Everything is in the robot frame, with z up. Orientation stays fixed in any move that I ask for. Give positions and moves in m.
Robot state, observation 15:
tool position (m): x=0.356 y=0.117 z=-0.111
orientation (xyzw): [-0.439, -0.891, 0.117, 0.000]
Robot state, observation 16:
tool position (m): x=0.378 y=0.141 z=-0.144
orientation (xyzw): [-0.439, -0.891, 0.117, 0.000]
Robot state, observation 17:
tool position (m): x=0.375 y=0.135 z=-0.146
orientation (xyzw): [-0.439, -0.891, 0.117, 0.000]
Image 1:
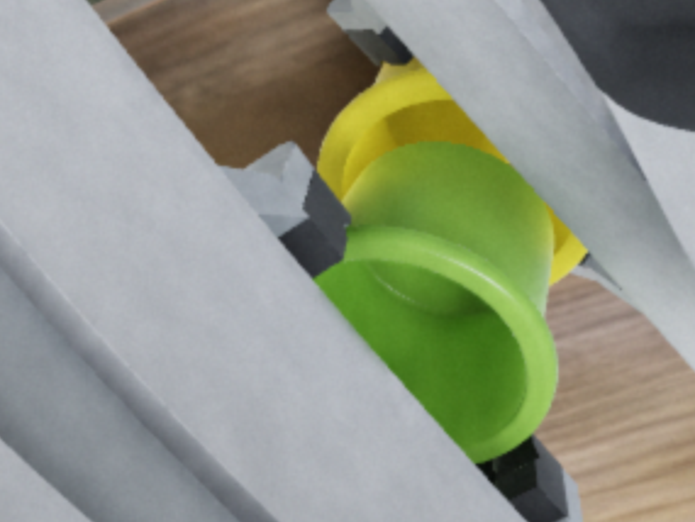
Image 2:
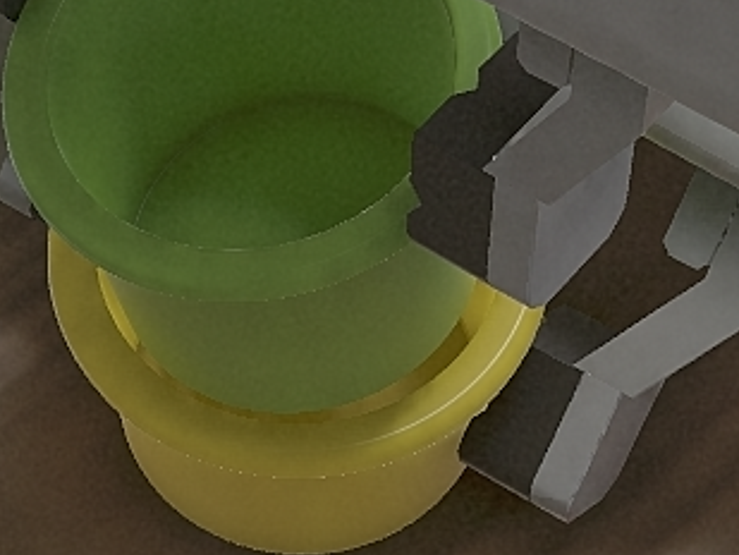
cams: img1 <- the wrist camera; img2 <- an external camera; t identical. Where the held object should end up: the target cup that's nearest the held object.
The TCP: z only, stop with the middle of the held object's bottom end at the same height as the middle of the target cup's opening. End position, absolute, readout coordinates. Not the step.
x=0.375 y=0.135 z=-0.150
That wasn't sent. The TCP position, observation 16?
x=0.378 y=0.141 z=-0.144
